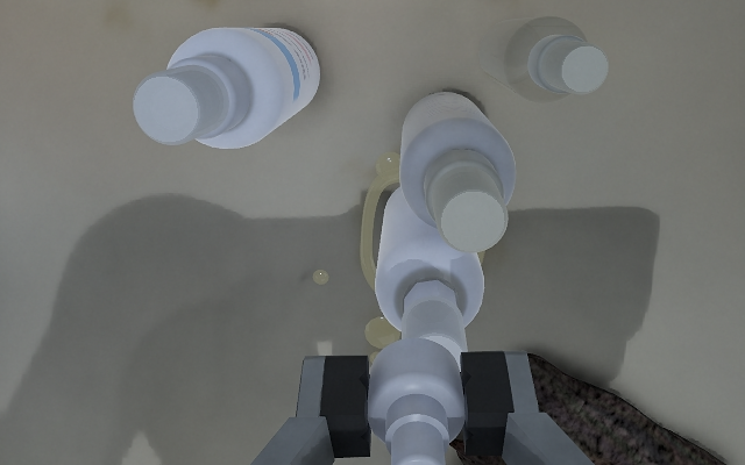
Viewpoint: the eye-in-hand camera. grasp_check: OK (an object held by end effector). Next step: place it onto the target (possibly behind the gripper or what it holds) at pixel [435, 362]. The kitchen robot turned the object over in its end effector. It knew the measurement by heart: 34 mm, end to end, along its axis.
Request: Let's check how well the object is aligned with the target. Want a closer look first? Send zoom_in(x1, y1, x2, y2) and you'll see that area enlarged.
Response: zoom_in(310, 225, 550, 465)
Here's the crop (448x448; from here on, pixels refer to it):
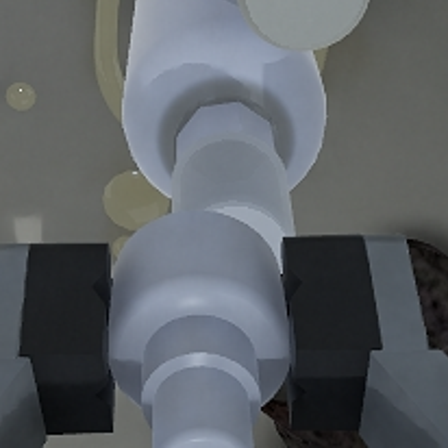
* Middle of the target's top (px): (234, 255)
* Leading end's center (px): (196, 283)
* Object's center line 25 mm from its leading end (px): (201, 414)
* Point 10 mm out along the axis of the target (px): (237, 293)
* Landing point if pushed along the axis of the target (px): (195, 237)
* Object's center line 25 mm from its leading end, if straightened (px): (198, 405)

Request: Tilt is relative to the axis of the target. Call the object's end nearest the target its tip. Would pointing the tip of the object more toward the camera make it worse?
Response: Yes

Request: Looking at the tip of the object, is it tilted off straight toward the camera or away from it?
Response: Toward

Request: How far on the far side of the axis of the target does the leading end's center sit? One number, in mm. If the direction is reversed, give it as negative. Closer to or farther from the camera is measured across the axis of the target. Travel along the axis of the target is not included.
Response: -3

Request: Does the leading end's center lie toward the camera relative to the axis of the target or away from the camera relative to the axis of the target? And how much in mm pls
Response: Toward, 3 mm
